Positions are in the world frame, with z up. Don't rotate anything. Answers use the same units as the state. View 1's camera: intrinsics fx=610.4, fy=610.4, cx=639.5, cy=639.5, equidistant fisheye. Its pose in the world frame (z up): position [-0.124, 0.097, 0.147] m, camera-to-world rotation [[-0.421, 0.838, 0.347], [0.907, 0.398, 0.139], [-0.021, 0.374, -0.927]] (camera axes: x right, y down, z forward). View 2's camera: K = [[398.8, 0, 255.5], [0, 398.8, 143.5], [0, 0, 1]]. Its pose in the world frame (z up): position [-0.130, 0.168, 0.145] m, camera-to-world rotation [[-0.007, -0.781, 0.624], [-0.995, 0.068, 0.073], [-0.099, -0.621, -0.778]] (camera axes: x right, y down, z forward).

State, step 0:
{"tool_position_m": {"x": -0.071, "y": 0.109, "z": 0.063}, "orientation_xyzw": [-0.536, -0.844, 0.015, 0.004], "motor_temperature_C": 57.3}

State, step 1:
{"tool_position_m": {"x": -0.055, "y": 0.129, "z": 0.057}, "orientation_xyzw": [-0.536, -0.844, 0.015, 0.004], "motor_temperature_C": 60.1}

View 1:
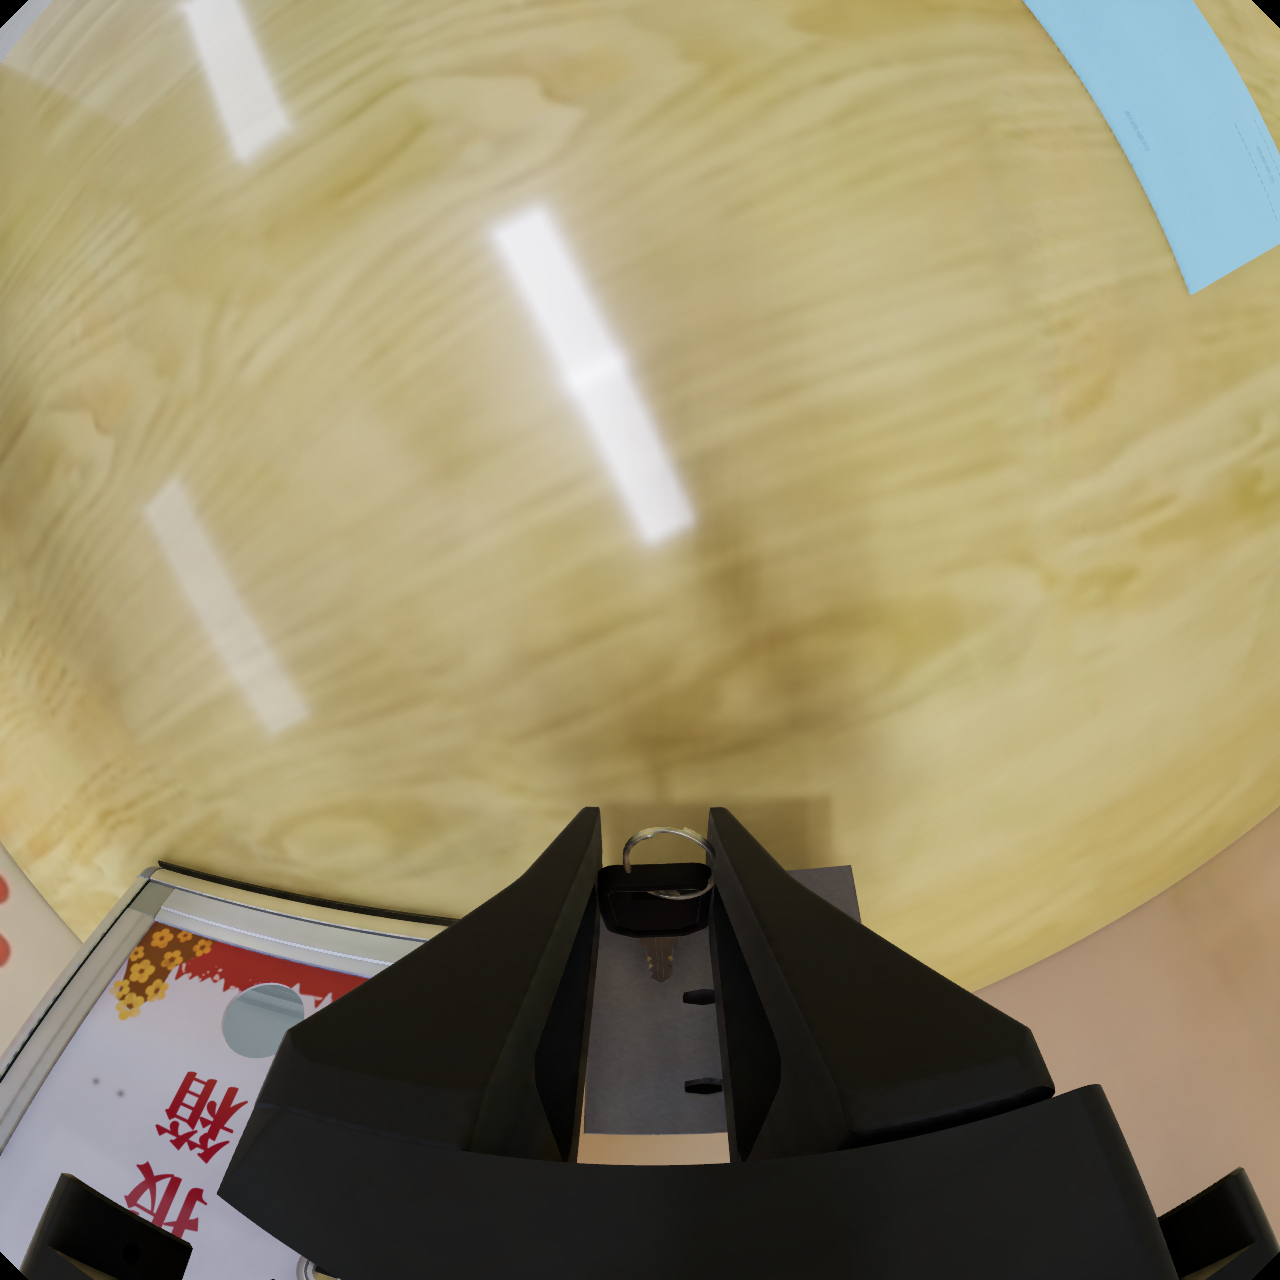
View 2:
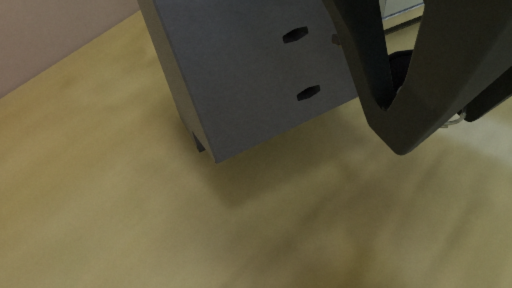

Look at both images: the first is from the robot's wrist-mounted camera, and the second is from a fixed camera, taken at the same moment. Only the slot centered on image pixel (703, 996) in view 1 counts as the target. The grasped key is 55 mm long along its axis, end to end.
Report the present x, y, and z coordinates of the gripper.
{"x": -0.055, "y": 0.129, "z": 0.057}
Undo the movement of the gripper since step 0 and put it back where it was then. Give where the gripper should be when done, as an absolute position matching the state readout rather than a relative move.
{"x": -0.071, "y": 0.109, "z": 0.063}
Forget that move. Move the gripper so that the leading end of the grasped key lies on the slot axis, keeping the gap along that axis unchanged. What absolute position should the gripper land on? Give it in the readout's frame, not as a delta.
{"x": -0.059, "y": 0.138, "z": 0.060}
